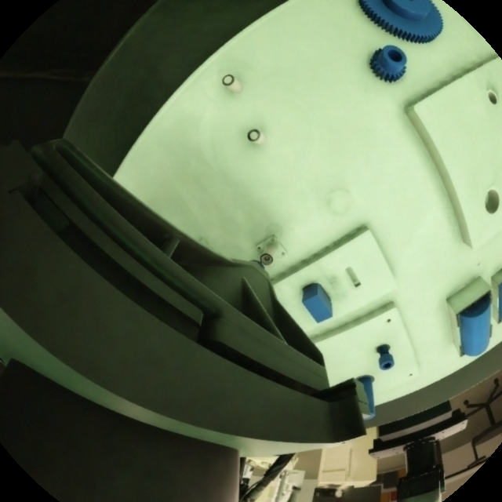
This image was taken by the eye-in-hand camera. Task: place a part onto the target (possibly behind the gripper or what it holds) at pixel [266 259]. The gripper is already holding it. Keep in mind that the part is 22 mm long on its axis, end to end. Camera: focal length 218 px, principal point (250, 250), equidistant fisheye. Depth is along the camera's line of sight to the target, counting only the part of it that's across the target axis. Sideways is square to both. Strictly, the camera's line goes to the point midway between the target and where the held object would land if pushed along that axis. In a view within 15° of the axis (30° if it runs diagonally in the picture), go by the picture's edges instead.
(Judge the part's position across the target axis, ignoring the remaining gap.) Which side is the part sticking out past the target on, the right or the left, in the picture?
left

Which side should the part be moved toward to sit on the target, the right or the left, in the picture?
right

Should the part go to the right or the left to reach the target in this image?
The right

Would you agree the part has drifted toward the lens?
No

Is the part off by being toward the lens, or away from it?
Away from the lens, 9.5 mm.

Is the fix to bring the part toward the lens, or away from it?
Toward the lens, 9.5 mm.
